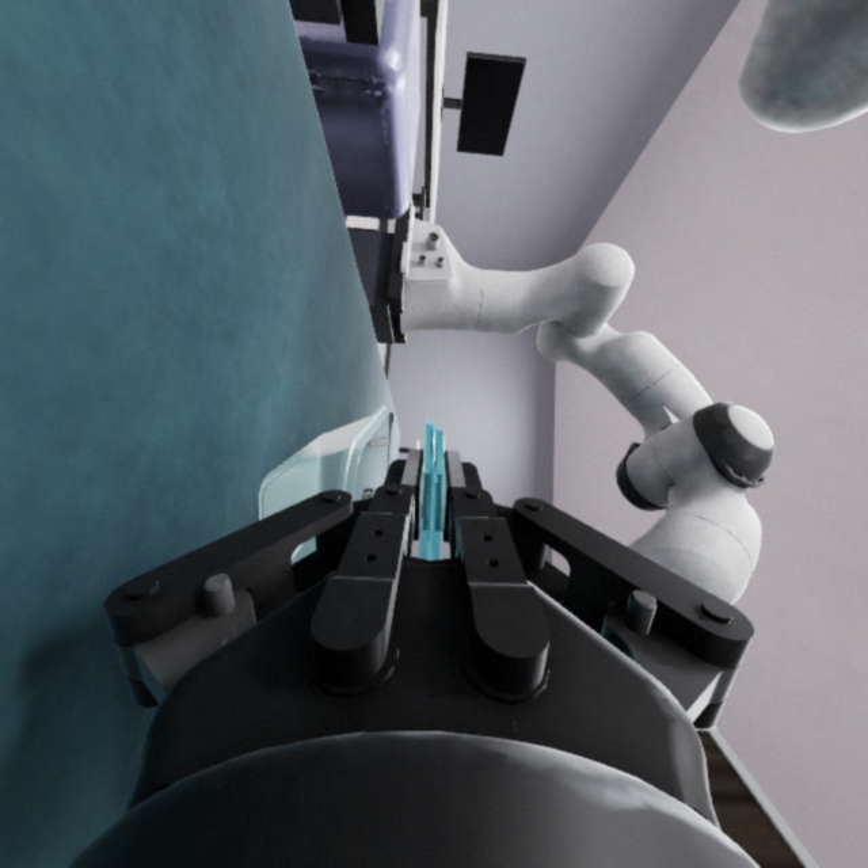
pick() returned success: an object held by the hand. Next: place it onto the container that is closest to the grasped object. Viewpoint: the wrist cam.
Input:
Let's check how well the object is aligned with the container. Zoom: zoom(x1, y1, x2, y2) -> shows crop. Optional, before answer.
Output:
zoom(160, 230, 630, 700)
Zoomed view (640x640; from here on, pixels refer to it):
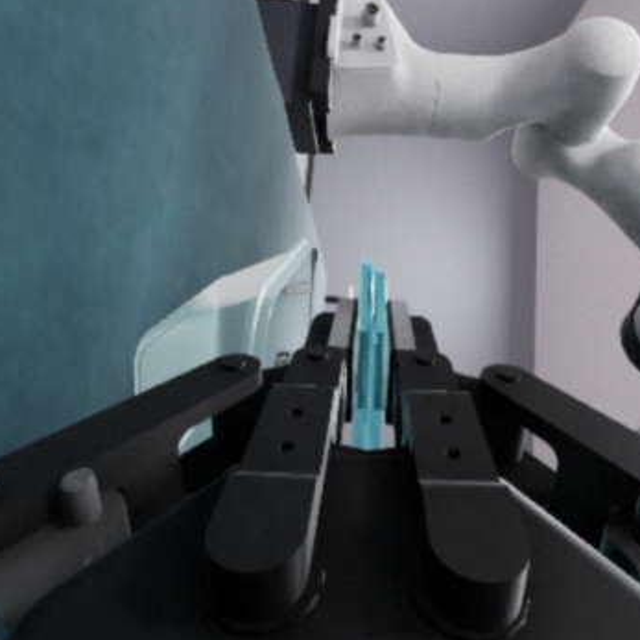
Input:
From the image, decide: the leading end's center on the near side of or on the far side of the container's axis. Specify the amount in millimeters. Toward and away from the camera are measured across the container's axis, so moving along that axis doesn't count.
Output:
Unclear from this view: somewhere between 18 mm to the near side and 11 mm to the far side. I'd look again from closer, or from another side.
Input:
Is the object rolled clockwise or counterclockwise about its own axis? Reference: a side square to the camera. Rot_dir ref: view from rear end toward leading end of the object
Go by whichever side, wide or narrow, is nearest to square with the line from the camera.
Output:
Counterclockwise
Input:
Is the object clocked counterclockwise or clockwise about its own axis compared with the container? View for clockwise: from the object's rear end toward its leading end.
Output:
Clockwise
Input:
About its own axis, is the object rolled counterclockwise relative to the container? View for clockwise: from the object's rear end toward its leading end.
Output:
No
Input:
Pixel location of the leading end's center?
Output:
(354, 385)
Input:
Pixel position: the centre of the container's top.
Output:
(292, 382)
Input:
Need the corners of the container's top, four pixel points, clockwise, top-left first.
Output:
(315, 239), (305, 417), (252, 621), (264, 307)
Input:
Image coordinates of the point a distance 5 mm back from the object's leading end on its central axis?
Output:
(365, 385)
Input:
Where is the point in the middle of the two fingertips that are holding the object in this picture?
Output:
(371, 336)
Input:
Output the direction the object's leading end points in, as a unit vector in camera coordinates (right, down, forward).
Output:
[-1.00, -0.04, -0.03]
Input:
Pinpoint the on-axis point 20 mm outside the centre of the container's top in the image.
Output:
(336, 385)
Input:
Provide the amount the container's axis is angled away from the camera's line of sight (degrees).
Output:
83
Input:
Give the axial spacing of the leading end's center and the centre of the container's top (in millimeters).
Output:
28
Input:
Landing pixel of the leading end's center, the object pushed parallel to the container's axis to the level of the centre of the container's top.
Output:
(290, 380)
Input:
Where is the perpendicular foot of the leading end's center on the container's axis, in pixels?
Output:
(353, 387)
